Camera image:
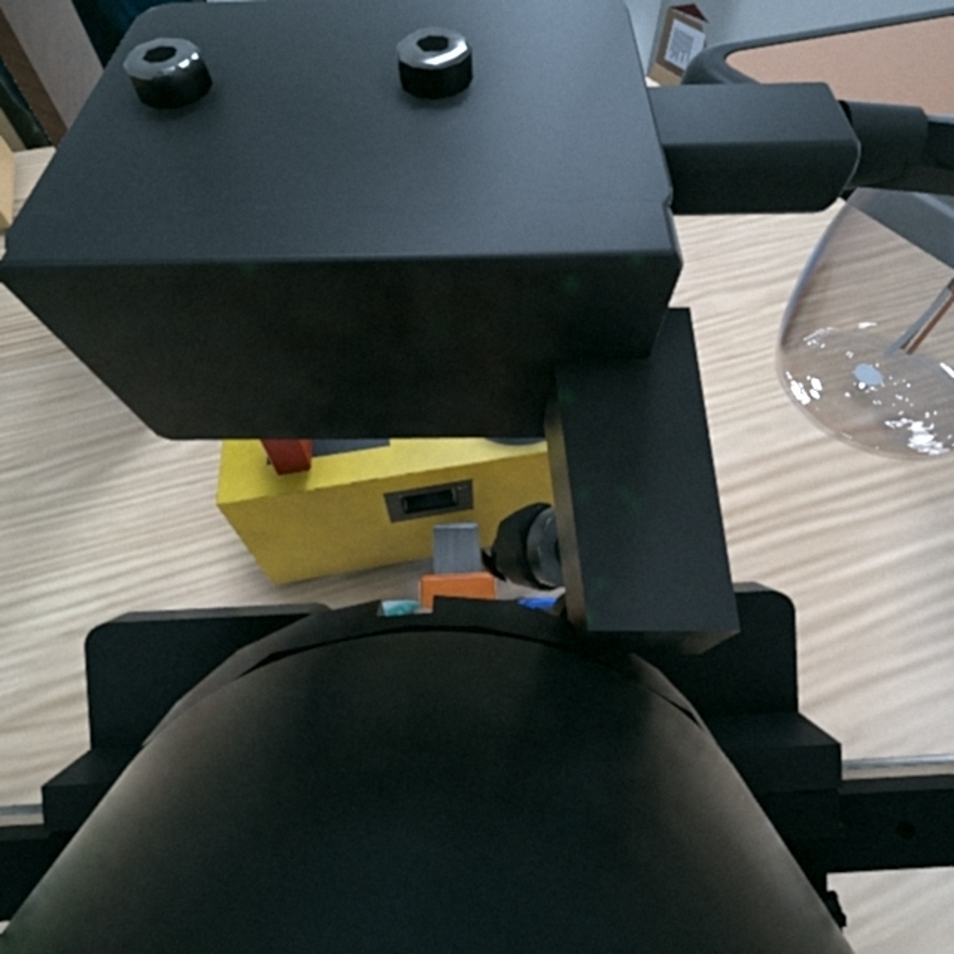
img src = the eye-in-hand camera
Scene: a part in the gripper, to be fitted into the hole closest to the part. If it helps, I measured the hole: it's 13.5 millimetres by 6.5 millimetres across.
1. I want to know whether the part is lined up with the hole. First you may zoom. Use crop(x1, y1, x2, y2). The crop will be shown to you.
crop(370, 460, 540, 630)
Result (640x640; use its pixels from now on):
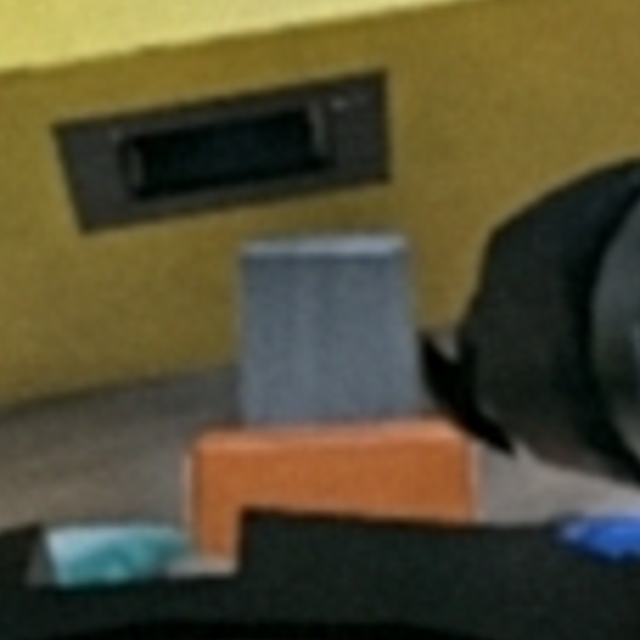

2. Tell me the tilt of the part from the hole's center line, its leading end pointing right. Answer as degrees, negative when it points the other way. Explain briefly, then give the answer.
Leading end at (324, 240)
10 mm back along its center line: (329, 376)
If it were straight, that would be at (348, 359)
The difference has a component of 21.1 px left
At about 14.09 px/mm, that's 21.1 / 14.09 = 1.5 mm
Its tail end leans asin(1.5 / 10) = 9° that way, so its leading end points right
Answer: 9

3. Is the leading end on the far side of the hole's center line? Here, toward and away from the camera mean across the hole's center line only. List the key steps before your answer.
Leading end at (324, 240), hole at (228, 154)
Gap along the axis ≈ 5.9 mm
Pushed straight in, it lands at (310, 173)
Its miss has a component of 34.2 px to the far side
Scale that way ≈ 7.55 px/mm
Offset = 34.2 / 7.55 = 4.5 mm
Answer: yes

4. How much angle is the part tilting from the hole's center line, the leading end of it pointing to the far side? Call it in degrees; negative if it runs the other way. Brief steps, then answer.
If it were straight, the part would be seen about 58° from end-on
It's seen about 78° from end-on
Its tail end leans 78 - 58 = 20° to the far side, so its leading end points to the near side
Answer: -20

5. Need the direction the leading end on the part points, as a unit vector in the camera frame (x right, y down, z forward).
[-0.05, -0.96, 0.28]

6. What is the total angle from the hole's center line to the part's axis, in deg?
22 degrees
